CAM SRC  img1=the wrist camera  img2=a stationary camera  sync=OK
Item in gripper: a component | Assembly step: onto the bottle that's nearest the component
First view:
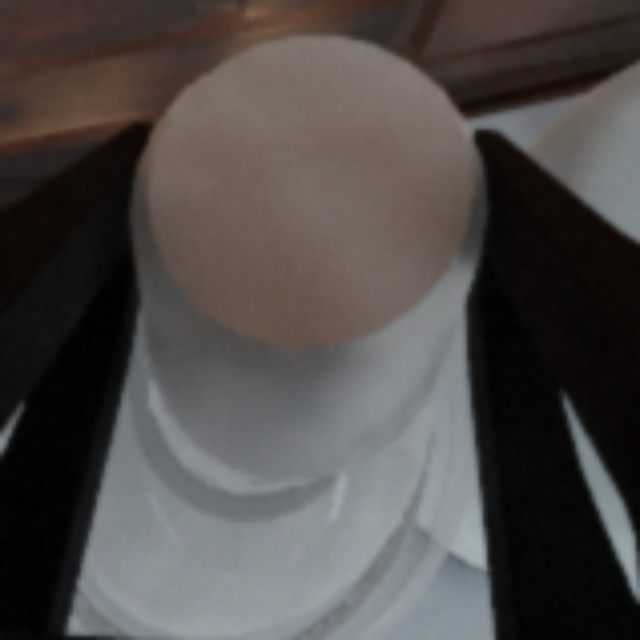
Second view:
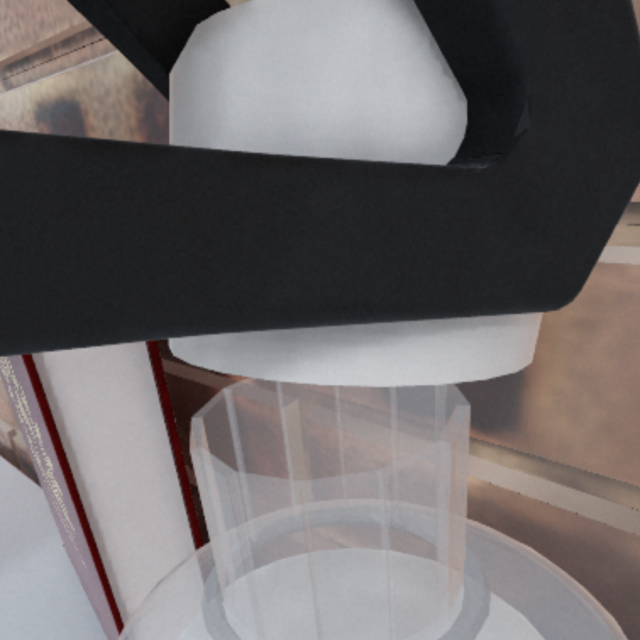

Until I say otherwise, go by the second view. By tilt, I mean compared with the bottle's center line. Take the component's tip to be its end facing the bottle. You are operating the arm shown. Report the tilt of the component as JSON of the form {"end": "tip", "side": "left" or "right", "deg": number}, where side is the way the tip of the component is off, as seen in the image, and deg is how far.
{"end": "tip", "side": "left", "deg": 9}
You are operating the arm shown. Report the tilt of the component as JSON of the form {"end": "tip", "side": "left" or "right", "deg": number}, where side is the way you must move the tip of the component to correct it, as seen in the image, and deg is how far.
{"end": "tip", "side": "right", "deg": 9}
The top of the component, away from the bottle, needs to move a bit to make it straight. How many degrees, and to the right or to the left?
9° to the left
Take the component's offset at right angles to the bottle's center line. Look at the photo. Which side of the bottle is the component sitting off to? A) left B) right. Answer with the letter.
B
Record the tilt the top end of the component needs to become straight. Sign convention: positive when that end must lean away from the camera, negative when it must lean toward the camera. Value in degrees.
-11°
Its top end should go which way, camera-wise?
Toward the camera.
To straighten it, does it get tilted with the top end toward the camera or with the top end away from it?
Top toward
